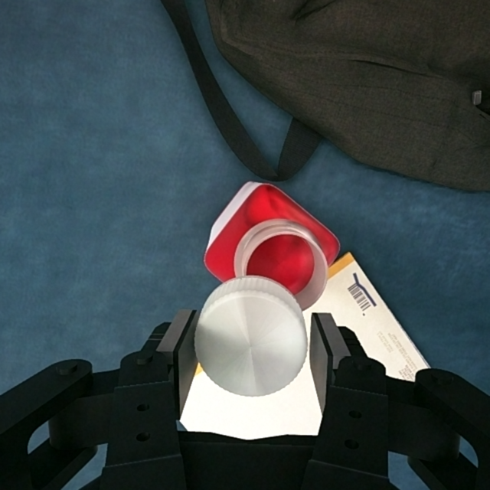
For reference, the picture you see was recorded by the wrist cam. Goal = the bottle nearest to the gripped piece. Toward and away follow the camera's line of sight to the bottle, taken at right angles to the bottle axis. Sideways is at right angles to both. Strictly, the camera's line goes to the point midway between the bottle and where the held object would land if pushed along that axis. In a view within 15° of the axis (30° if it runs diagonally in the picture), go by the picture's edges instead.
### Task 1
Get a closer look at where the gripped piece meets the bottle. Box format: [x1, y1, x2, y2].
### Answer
[90, 180, 360, 450]
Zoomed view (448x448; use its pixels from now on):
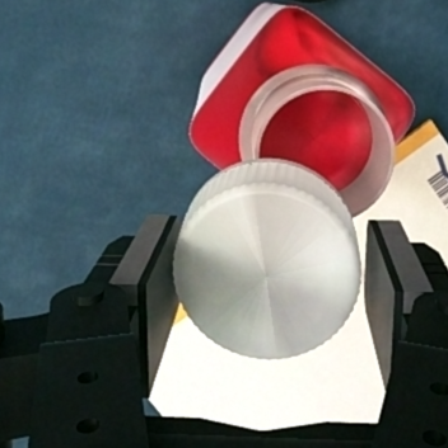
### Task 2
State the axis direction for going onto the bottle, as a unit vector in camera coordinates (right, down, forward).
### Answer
[-0.06, -0.16, 0.99]
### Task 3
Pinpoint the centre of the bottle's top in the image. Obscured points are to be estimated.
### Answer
[325, 156]
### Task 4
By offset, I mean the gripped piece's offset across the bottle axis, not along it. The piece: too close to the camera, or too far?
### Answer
Too far
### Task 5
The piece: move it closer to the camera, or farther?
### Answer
Closer
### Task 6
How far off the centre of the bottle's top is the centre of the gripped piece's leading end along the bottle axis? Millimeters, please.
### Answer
6 mm
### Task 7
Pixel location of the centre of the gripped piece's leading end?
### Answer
[269, 241]
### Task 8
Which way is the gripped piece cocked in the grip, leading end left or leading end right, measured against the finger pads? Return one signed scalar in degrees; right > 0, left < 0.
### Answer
0
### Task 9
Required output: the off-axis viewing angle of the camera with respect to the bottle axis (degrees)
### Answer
16
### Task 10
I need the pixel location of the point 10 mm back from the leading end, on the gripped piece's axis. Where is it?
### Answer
[268, 259]
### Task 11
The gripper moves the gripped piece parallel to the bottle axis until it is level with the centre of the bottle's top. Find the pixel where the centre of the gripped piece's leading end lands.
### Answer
[267, 232]
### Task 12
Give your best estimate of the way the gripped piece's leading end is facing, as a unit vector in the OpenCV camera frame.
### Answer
[0.04, -0.20, 0.98]
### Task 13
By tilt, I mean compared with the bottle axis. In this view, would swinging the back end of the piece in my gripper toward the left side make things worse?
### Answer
Yes
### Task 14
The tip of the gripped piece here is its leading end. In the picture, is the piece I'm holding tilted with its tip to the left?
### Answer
No
